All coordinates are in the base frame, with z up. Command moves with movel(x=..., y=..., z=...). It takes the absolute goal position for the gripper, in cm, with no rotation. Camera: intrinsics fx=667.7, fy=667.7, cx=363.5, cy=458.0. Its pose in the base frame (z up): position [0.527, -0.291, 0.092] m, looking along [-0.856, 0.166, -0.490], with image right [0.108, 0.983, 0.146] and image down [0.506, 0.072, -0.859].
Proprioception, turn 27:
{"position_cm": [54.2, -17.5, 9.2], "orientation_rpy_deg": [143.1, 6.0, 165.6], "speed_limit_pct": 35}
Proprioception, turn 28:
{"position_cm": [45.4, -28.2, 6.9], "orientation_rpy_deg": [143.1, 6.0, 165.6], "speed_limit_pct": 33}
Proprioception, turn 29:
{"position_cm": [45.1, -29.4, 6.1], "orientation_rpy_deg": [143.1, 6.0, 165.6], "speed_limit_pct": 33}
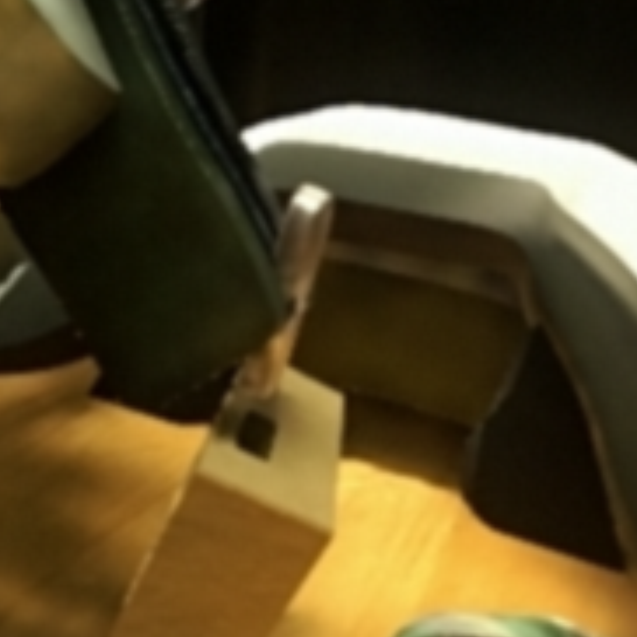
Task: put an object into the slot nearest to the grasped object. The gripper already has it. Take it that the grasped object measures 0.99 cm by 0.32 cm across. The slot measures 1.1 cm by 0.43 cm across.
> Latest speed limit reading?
33%

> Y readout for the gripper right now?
-29.4

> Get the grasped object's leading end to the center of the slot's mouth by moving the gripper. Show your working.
Now at [45.1, -29.4, 6.1]
Move by [0.4, 0.0, -0.4]
x: 45.1 + 0.4 = 45.5
y: -29.4 + 0.0 = -29.4
z: 6.1 - 0.4 = 5.7
Answer: movel(x=45.5, y=-29.4, z=5.7)

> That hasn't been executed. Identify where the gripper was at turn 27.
[54.2, -17.5, 9.2]
